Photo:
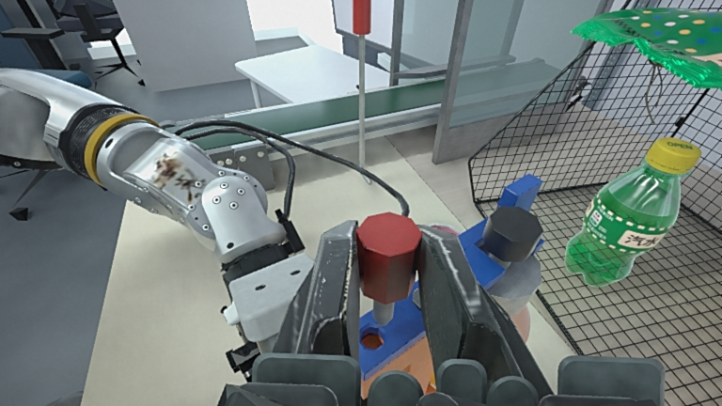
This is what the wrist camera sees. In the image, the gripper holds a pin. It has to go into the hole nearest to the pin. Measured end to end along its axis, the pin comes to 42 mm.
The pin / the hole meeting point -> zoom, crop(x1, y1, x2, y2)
crop(340, 240, 450, 350)
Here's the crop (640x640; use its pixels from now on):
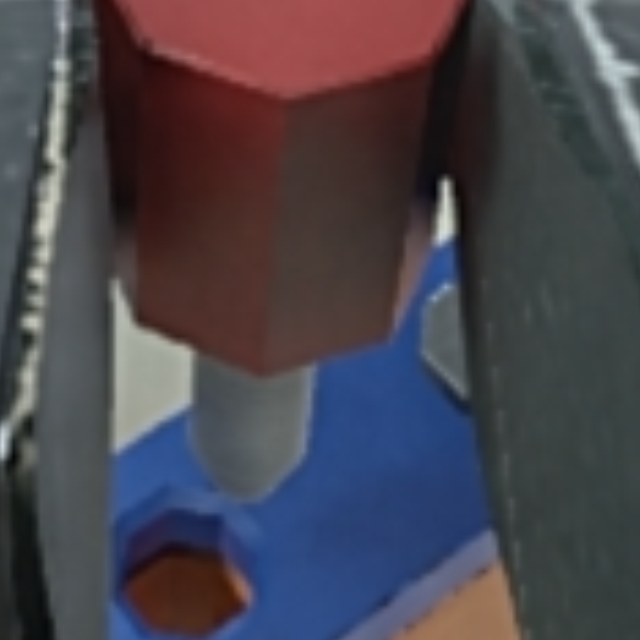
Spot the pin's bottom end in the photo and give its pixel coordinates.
(244, 473)
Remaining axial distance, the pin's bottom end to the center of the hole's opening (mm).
7.7 mm
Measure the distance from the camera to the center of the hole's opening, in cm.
12.8 cm
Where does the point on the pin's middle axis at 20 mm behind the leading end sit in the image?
(261, 257)
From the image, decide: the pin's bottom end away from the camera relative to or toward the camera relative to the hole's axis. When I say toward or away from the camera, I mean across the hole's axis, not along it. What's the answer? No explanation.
away
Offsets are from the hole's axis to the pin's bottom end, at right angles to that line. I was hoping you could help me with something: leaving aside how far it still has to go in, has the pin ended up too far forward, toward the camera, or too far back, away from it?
back
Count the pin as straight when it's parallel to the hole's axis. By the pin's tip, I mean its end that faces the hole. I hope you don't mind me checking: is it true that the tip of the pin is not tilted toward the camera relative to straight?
No
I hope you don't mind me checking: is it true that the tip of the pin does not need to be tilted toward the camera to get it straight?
Yes
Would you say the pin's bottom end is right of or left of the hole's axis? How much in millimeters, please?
right, 3.1 mm
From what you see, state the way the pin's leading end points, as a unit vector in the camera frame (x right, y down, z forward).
[-0.01, 0.80, 0.60]
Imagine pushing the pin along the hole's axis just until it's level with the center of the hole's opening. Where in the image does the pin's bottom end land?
(239, 534)
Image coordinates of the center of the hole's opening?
(187, 565)
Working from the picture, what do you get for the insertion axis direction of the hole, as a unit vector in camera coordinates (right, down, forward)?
[0.00, 0.75, 0.66]
